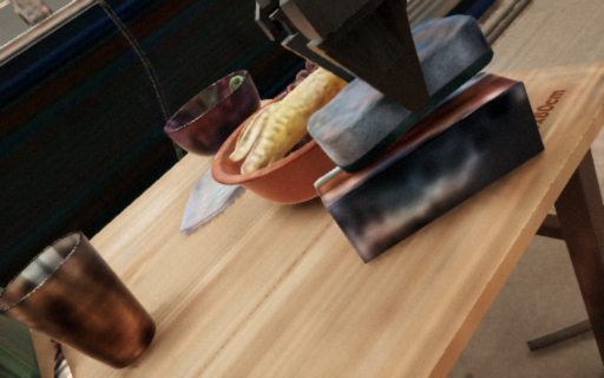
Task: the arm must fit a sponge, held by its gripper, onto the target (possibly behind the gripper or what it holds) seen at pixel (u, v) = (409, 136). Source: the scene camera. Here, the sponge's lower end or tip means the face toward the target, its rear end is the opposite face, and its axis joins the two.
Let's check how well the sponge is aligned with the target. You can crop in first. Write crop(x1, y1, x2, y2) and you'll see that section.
crop(274, 0, 604, 330)
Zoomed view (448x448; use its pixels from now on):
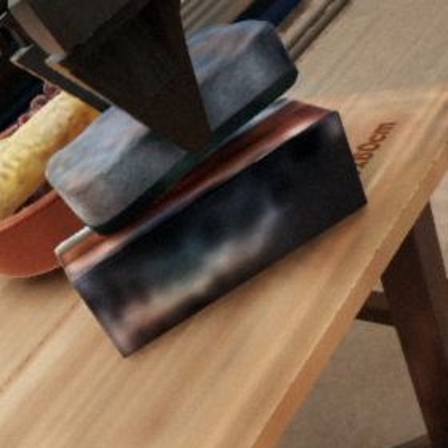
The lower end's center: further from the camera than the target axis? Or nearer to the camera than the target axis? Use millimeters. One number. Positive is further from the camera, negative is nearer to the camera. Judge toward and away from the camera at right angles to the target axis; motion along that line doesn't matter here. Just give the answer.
8
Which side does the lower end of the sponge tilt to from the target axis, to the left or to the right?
Right
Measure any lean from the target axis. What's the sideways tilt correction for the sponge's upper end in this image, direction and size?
Right, 8°
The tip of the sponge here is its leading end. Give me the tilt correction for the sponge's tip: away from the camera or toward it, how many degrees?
Away from the camera, 4°
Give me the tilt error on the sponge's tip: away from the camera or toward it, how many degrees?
Toward the camera, 4°
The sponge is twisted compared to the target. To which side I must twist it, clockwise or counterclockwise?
Clockwise
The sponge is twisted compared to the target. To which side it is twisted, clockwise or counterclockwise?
Counterclockwise
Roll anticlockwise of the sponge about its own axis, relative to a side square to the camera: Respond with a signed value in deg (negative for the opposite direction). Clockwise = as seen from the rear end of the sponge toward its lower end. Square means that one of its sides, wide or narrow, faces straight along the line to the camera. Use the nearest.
13
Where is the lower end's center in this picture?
(174, 148)
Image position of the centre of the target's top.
(184, 185)
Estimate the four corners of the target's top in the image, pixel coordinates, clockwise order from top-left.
(52, 248), (285, 94), (340, 110), (72, 285)
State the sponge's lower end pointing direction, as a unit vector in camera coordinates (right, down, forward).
[0.63, 0.69, 0.37]
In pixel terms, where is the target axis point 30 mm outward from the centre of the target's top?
(157, 132)
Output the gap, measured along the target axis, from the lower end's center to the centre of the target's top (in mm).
15
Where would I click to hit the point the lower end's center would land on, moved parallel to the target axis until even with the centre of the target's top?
(187, 174)
